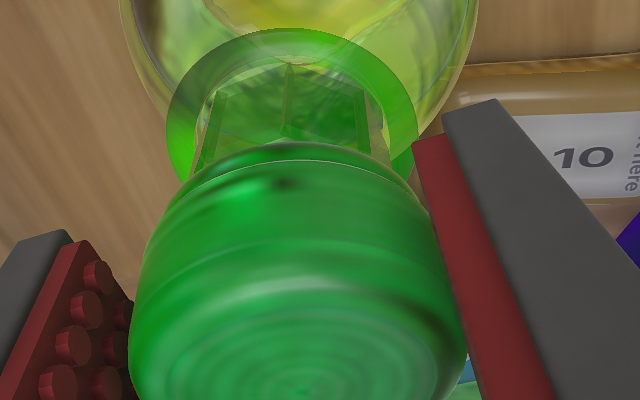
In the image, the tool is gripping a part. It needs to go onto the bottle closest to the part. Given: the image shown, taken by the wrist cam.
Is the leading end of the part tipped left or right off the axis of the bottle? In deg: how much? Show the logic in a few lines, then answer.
Leading end at (293, 247)
10 mm back along its center line: (298, 324)
If it were straight, that would be at (290, 321)
The difference has a component of 8.2 px right
At about 10.76 px/mm, that's 8.2 / 10.76 = 0.8 mm
Its back end leans asin(0.8 / 10) = 5° that way, so its leading end points left
Answer: Left, 5 degrees
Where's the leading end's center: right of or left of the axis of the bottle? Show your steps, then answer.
Leading end at (293, 247), bottle at (288, 218)
Gap along the axis ≈ 4.7 mm
Pushed straight on, it lands at (294, 218)
Its miss has a component of 6.4 px right
Scale that way ≈ 9.01 px/mm
Offset = 6.4 / 9.01 = 0.7 mm
Answer: Right
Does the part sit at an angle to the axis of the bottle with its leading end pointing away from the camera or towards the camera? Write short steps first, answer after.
Leading end at (293, 247)
10 mm back along its center line: (298, 324)
If it were straight, that would be at (290, 321)
The difference has a component of 2.6 px away from the camera
At about 7.03 px/mm, that's 2.6 / 7.03 = 0.4 mm
Its back end leans asin(0.4 / 10) = 2° that way, so its leading end points towards the camera
Answer: Towards
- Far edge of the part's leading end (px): (289, 330)
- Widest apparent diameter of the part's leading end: 269 px
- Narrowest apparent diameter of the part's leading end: 190 px
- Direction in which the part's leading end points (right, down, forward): [-0.08, -0.66, 0.75]
